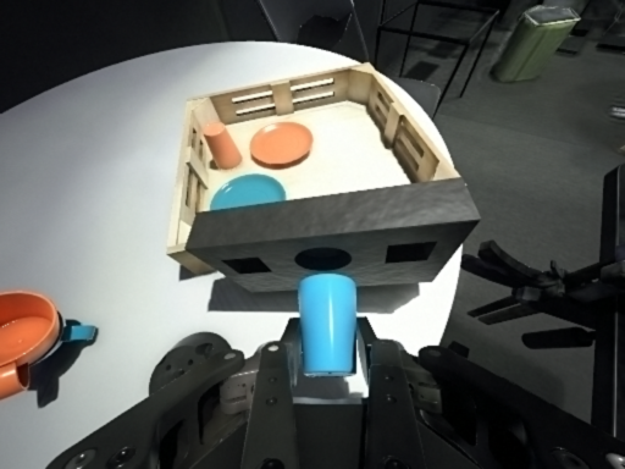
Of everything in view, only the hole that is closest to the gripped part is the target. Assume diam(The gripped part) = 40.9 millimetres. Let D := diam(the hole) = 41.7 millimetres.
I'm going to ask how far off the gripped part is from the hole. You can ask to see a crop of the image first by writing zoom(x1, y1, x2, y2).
zoom(200, 210, 410, 420)
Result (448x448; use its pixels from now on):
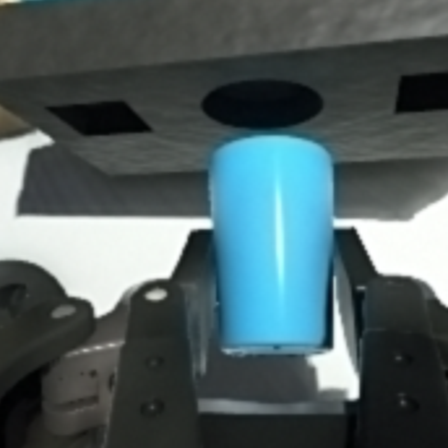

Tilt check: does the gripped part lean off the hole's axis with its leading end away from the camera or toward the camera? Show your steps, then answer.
If it were straight, the gripped part would be seen about 73° from end-on
It's seen about 66° from end-on
Its back end leans 73 - 66 = 7° toward the camera, so its leading end points away from the camera
Answer: Away

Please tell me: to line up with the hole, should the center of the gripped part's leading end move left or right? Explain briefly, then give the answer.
Leading end at (269, 163), hole at (262, 107)
Gap along the axis ≈ 17.6 mm
Pushed straight in, it lands at (268, 114)
Its miss has a component of 6.0 px right
Scale that way ≈ 2.87 px/mm
Offset = 6.0 / 2.87 = 2.1 mm
Answer: Left

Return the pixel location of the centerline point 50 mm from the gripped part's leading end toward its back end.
(276, 336)

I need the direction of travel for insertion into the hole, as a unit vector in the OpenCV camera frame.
[0.01, -0.86, 0.51]

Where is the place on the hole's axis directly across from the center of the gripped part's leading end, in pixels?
(263, 157)

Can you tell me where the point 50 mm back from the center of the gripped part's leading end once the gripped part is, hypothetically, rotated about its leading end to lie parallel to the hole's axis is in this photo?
(274, 337)
